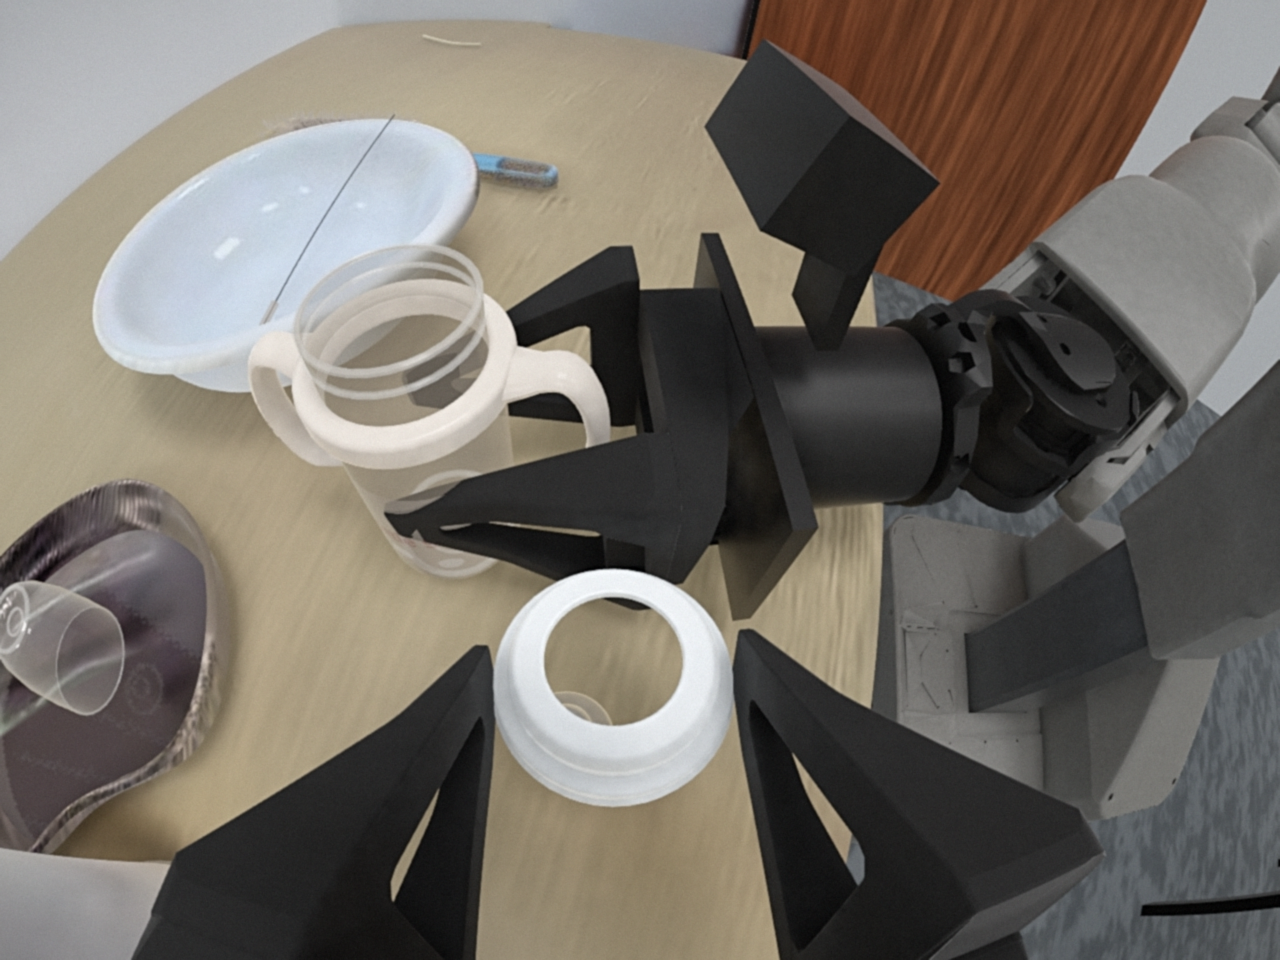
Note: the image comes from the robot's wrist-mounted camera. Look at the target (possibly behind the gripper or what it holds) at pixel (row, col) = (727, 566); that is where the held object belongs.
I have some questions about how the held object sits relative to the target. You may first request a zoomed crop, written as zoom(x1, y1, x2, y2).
zoom(470, 500, 830, 860)
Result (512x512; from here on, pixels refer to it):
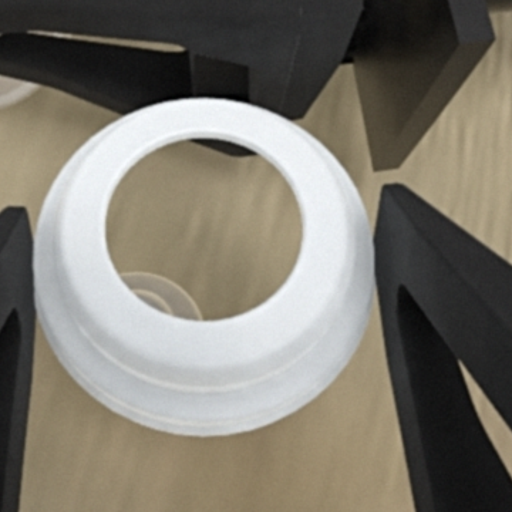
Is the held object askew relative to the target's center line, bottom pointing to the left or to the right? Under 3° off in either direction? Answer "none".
Right
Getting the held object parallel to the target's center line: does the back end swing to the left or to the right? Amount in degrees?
4° right
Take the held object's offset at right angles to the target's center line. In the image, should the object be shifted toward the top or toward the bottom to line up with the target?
Toward the bottom
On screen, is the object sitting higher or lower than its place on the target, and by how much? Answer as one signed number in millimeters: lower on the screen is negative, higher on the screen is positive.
+8.2 mm
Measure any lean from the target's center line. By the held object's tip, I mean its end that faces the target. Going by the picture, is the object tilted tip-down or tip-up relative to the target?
tip-down
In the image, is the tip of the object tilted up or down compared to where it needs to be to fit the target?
down
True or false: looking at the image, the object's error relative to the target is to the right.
True
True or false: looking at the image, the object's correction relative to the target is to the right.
False
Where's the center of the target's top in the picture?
(136, 323)
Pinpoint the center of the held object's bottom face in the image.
(203, 268)
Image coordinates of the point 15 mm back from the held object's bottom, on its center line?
(204, 241)
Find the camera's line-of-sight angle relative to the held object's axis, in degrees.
14
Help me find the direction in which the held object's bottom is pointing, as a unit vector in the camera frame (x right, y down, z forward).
[-0.05, 0.58, 0.81]
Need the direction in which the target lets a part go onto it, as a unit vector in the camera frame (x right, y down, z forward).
[-0.12, 0.52, 0.85]
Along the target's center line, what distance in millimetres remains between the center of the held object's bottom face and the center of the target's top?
Unclear from nearly end-on: probably 0 to 11 mm. A side view would help.
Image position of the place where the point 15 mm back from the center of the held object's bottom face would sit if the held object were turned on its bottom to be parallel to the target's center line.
(211, 249)
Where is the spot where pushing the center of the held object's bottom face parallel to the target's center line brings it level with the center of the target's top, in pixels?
(200, 276)
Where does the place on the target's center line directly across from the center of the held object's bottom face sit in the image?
(136, 318)
